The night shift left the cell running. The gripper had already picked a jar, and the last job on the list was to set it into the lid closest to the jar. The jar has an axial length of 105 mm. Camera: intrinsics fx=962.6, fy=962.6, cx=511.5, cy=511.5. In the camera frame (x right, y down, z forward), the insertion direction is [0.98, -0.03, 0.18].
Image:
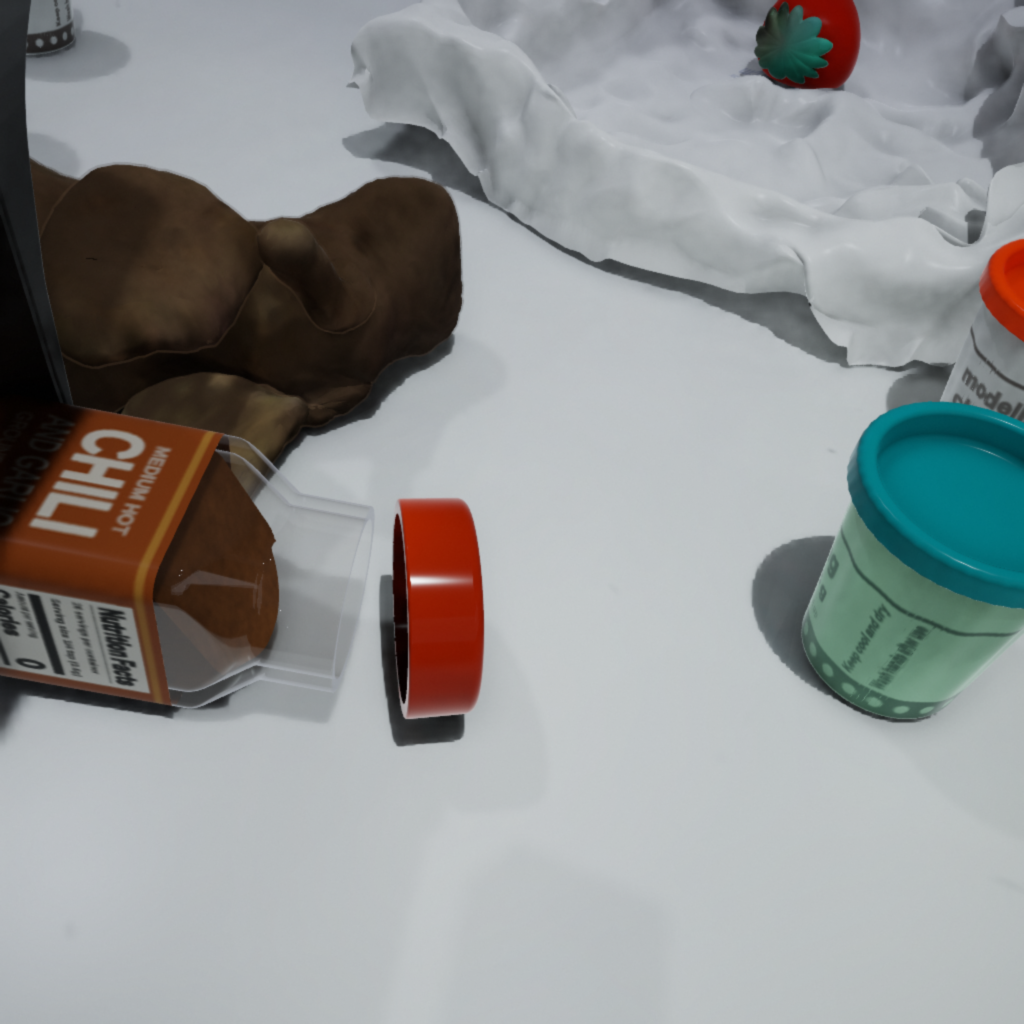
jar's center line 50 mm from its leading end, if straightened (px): (90, 612)
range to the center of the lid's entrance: 19.5 cm
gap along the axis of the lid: 8.9 mm
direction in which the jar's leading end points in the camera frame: [0.98, 0.18, 0.04]
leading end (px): (355, 598)
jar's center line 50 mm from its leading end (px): (105, 553)
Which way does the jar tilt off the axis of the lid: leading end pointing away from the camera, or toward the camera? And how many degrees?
toward, 7 degrees
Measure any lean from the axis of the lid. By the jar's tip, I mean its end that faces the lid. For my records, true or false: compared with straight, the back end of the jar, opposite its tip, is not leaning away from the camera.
False
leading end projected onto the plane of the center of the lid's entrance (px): (400, 596)
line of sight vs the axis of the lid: 87 degrees
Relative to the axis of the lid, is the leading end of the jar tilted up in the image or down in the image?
down
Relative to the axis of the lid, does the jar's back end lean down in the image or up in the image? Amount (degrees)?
up, 13 degrees
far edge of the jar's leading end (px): (364, 601)
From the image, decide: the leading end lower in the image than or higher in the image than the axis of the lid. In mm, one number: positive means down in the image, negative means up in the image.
-2.2
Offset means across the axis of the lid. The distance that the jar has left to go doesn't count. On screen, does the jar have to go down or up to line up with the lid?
Down
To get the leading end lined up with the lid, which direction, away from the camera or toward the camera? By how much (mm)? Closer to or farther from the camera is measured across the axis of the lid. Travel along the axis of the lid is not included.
Hard to tell from this view: somewhere between 10.0 mm toward and 4.0 mm away. A closer look or another angle would help.
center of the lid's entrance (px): (400, 607)
